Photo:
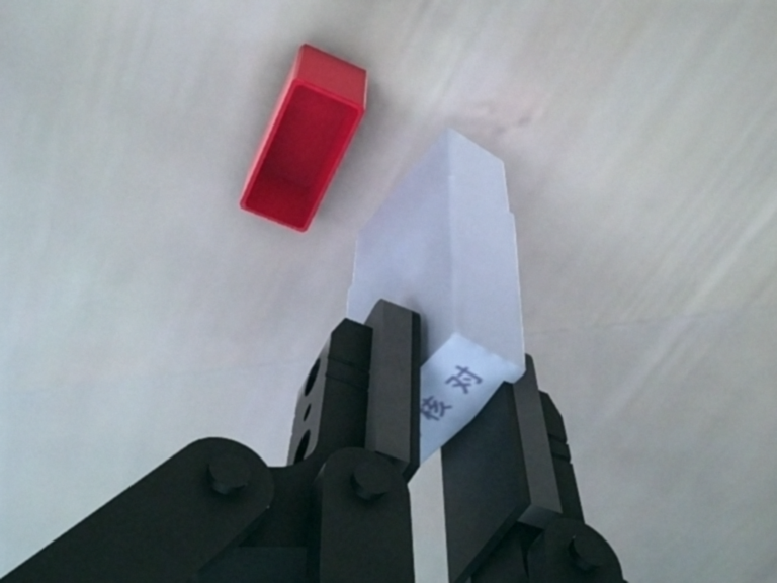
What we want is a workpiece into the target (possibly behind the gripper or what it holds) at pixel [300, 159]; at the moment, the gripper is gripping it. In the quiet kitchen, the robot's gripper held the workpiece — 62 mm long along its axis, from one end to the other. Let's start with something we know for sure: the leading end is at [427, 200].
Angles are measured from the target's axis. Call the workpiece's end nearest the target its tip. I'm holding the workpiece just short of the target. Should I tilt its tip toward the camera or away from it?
Away from the camera.
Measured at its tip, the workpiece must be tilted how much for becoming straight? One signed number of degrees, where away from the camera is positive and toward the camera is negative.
+4°
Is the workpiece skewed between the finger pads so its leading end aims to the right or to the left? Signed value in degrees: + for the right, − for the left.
-1
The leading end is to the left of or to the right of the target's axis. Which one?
right
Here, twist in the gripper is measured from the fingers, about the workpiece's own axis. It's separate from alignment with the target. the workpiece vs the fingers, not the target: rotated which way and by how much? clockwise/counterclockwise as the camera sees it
clockwise, 10°
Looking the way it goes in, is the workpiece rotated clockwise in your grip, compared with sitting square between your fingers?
Yes
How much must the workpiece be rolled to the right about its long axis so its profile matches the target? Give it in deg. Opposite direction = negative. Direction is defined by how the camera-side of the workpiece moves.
-10
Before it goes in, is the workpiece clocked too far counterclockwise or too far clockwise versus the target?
clockwise
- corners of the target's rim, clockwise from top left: [296, 81], [361, 110], [303, 229], [242, 206]
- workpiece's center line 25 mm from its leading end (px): [427, 272]
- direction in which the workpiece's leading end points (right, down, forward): [0.03, -0.64, 0.77]
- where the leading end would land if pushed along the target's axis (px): [425, 161]
